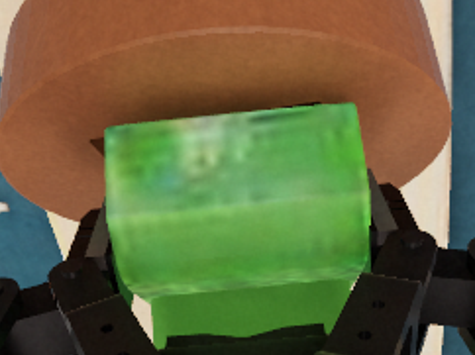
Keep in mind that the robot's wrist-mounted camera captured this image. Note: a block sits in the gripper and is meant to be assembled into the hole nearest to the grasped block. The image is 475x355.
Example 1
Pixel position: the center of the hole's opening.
[225, 166]
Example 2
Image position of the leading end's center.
[236, 156]
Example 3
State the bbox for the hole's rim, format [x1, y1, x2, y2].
[87, 100, 335, 213]
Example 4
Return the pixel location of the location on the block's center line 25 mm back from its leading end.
[244, 241]
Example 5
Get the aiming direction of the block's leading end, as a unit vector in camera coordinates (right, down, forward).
[-0.11, -0.94, 0.31]
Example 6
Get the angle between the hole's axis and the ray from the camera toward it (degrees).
66
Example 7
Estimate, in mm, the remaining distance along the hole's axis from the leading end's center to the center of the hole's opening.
3.0 mm
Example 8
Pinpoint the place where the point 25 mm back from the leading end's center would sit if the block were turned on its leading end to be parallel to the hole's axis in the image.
[243, 239]
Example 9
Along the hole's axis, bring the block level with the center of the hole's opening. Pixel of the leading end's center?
[235, 147]
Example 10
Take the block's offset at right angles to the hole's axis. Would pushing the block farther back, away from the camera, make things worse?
No
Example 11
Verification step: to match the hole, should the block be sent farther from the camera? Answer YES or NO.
YES
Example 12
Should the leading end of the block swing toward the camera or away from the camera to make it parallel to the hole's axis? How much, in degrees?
4° away
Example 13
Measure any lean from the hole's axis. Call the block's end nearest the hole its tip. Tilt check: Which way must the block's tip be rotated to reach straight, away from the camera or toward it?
The tip must be rotated 4° away from the camera.
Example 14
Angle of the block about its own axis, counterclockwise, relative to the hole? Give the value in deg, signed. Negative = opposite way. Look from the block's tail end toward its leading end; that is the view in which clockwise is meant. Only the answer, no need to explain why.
-8
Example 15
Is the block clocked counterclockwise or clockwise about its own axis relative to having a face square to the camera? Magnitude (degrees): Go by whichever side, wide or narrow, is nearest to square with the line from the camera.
2° counterclockwise
